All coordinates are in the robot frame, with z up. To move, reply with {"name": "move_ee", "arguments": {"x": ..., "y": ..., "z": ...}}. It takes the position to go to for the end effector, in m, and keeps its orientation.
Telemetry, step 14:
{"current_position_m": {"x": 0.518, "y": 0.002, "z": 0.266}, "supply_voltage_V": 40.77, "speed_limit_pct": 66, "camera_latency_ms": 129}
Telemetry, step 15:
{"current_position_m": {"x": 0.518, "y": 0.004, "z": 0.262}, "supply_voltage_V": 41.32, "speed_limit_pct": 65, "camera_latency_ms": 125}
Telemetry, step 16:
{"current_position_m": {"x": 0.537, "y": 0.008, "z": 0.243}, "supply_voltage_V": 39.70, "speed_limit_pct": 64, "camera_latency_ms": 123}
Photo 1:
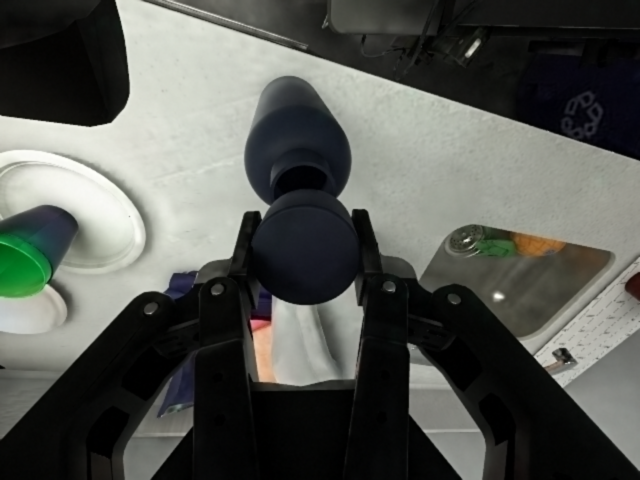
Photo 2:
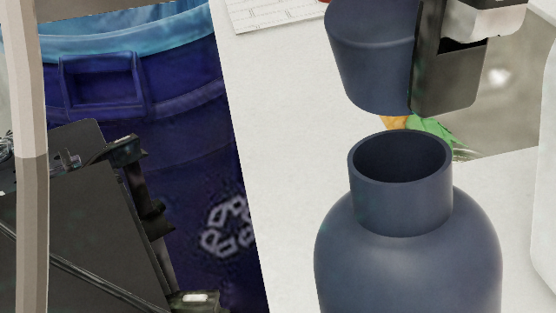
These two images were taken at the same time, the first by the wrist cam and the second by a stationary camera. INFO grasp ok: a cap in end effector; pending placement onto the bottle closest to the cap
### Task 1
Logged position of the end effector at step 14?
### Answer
{"x": 0.518, "y": 0.002, "z": 0.266}
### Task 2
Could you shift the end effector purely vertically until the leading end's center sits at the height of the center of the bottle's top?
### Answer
{"name": "move_ee", "arguments": {"x": 0.537, "y": 0.008, "z": 0.212}}
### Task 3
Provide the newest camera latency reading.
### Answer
123 ms
